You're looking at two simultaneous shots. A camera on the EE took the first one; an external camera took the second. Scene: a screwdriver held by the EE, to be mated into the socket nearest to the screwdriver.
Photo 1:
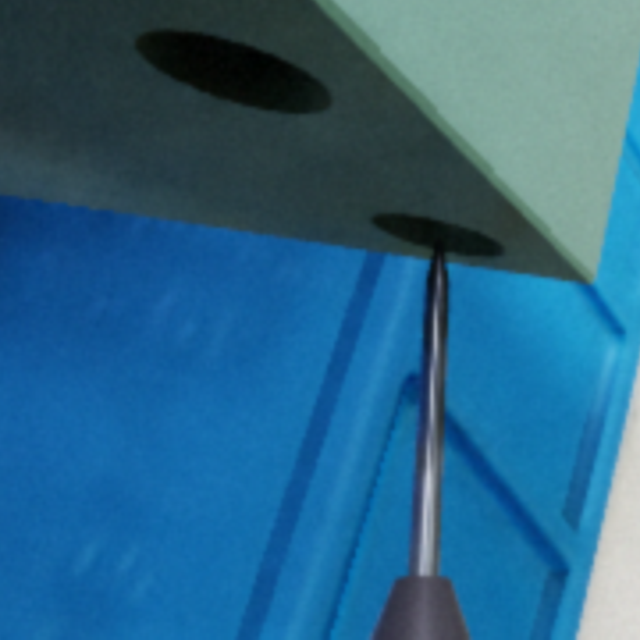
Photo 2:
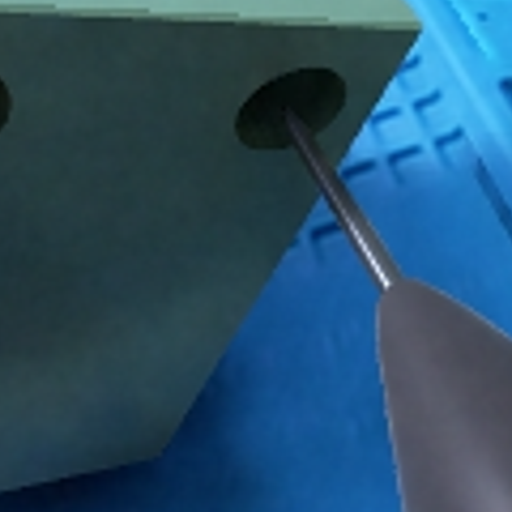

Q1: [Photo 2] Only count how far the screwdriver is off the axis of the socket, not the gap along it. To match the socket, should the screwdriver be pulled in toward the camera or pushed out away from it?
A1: Pushed out
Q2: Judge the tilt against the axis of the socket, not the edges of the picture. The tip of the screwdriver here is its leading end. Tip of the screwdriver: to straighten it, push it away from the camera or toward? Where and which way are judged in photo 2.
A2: Toward
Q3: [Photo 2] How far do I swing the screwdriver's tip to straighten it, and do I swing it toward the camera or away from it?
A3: 19°, toward the camera
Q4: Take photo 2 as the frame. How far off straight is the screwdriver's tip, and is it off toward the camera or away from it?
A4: 19°, away from the camera
